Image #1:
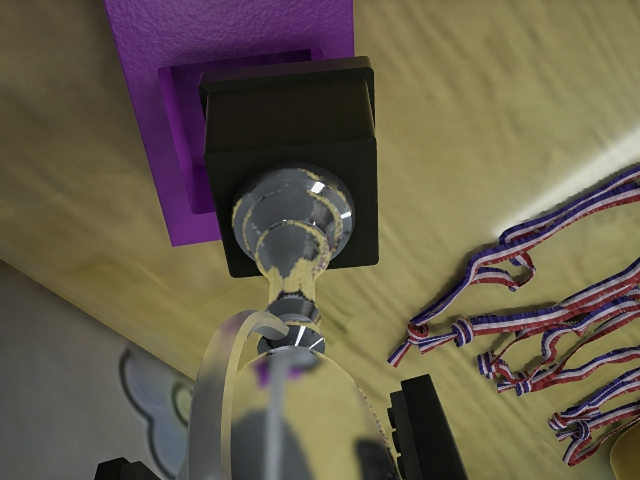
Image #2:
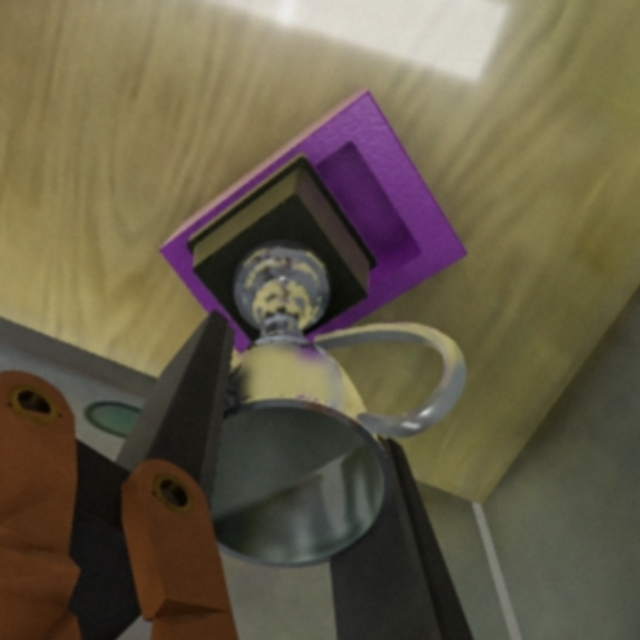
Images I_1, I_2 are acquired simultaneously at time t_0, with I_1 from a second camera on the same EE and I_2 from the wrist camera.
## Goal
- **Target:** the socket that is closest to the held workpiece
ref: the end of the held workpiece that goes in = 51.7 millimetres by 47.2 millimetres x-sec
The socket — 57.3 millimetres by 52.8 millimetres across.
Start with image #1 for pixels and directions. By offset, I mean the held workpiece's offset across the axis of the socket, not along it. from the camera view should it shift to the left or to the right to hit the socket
to the left
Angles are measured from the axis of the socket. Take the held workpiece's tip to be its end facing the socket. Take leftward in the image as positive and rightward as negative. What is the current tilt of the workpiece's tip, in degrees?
-5°
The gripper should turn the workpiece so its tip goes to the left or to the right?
So the tip goes to the left.
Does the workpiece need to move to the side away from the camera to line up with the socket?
Yes
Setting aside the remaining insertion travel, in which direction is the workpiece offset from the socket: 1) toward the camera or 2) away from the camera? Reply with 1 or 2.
1
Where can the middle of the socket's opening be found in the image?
(252,137)
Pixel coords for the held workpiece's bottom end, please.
(294,145)
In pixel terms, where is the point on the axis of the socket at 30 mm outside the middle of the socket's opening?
(258,184)
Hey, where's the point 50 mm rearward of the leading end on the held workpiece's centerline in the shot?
(299,252)
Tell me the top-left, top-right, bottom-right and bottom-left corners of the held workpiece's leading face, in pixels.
(199,71), (370,55), (374,207), (230,220)
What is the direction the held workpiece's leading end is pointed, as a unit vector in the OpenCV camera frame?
[-0.06, -0.63, 0.78]
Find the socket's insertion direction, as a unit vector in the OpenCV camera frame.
[-0.15, -0.61, 0.78]
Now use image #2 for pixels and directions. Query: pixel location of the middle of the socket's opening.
(325,240)
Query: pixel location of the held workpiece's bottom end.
(281,247)
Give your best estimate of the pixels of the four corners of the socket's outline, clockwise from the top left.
(230,227), (351,139), (423,253), (303,328)
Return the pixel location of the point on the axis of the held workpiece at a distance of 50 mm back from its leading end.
(279,302)
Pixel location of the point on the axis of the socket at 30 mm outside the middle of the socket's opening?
(324,260)
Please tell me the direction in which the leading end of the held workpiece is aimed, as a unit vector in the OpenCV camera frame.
[0.10, -0.52, 0.85]
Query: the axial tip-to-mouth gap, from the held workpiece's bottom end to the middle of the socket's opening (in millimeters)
27.5 mm
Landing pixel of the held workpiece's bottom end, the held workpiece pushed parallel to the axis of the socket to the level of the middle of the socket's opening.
(286,230)
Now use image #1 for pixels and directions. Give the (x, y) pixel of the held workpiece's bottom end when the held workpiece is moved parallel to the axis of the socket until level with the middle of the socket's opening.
(284,104)
